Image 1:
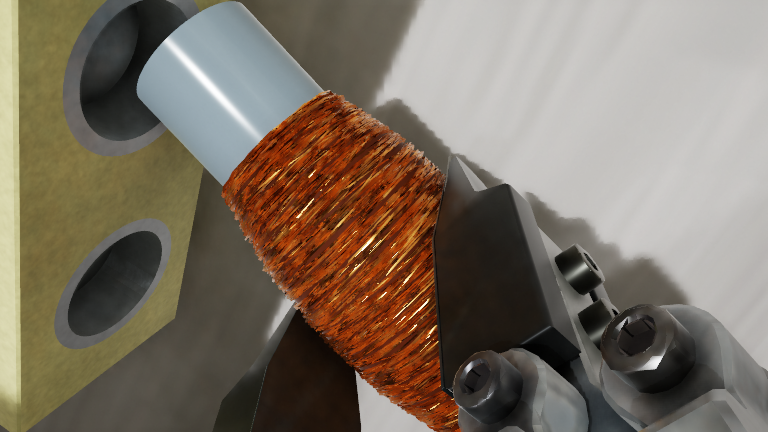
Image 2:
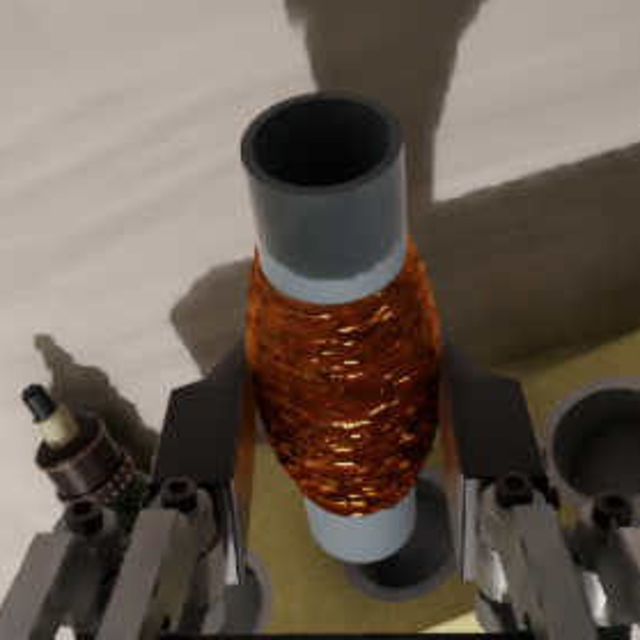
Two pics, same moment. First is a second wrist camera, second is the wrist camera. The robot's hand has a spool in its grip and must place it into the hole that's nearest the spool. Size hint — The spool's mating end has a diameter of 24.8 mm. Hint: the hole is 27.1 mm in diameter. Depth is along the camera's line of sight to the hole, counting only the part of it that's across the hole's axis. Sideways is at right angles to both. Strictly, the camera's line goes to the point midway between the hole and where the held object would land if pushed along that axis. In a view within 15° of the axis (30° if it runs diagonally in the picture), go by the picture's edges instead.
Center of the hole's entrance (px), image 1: [142, 73]
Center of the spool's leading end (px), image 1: [194, 54]
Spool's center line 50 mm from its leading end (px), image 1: [385, 257]
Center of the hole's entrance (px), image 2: [402, 530]
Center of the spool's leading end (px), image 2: [361, 513]
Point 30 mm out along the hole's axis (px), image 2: [346, 477]
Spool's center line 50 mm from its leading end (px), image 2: [348, 379]
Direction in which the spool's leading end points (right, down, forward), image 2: [0.09, 0.67, 0.74]
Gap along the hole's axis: 7 mm
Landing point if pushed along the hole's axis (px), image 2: [374, 525]
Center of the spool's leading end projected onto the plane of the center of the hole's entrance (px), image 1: [162, 37]
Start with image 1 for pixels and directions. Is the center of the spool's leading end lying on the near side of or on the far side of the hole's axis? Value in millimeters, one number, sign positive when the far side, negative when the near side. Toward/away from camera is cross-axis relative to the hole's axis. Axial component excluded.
1
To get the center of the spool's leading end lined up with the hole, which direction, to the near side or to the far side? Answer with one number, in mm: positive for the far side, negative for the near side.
-1
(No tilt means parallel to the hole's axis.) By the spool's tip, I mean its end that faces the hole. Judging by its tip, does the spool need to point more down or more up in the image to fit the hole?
down
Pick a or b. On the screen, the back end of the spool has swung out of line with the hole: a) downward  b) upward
a
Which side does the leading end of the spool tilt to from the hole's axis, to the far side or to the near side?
Near side
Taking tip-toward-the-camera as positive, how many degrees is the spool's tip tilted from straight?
12 degrees
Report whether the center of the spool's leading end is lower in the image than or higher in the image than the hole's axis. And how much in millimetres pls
Higher, 7 mm
